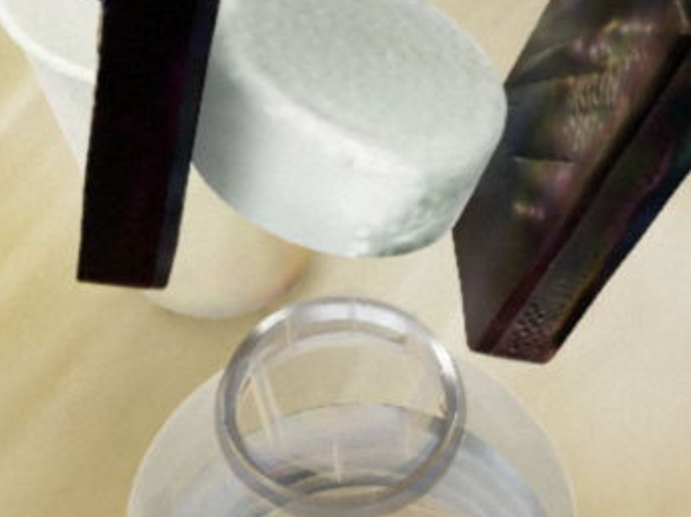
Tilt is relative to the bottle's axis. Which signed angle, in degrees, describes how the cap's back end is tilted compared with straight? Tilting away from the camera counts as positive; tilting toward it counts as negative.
+8°
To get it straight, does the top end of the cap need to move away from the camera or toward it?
Toward
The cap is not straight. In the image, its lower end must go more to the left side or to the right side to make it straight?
right
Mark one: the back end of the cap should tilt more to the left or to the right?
left
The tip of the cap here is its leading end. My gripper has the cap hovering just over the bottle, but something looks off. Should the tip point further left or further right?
Further right.
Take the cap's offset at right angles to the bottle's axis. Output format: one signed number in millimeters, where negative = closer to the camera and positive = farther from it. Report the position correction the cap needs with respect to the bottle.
1.8
